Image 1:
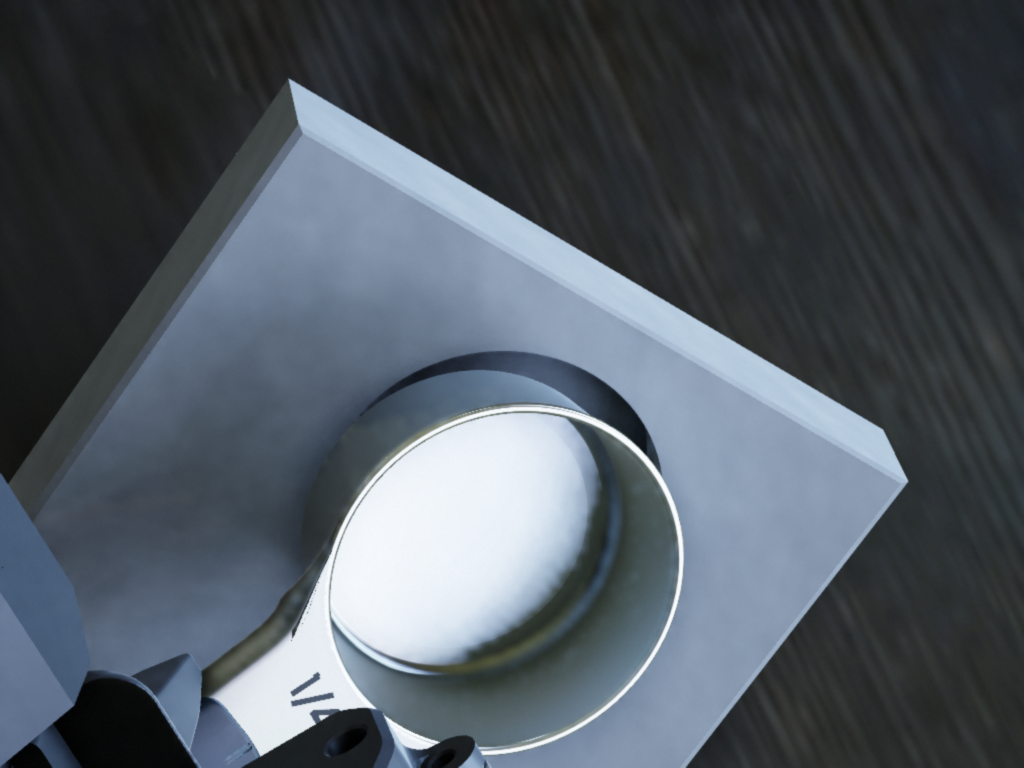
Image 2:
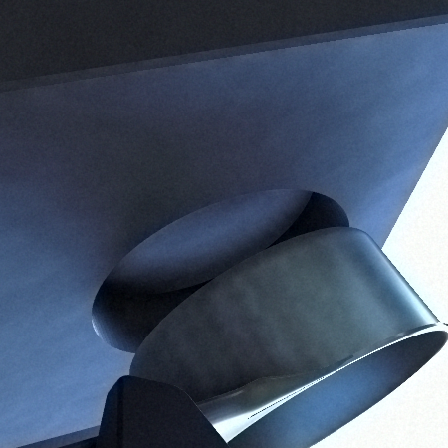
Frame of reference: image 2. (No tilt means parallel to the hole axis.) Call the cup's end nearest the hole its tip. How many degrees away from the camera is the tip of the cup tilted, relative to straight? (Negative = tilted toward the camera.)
-8.4°

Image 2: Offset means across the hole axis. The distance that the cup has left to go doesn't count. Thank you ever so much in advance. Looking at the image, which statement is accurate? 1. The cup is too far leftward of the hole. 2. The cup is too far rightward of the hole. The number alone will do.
2

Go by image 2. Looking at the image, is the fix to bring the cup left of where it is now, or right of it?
The fix is to bring it left.

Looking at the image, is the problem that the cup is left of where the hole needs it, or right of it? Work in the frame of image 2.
It's right of it.

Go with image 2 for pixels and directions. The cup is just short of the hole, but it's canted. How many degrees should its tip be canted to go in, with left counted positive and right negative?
-7.0°

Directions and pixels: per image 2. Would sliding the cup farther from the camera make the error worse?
No

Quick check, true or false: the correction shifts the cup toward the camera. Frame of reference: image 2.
False

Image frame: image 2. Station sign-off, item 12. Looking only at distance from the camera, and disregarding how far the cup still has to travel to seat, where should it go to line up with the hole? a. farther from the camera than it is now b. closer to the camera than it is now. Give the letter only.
a
